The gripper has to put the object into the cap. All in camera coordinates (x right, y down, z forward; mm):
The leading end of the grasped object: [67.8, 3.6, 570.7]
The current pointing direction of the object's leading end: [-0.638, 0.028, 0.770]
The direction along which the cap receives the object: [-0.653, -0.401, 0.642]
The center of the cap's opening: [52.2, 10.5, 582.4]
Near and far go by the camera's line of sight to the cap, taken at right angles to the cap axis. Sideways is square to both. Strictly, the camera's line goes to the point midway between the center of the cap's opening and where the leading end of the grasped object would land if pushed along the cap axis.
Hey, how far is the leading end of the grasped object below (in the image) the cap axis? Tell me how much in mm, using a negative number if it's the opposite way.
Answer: -14
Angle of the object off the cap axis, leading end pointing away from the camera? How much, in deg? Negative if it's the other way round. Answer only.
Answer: +14
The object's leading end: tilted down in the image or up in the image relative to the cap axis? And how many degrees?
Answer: Down, 22 degrees
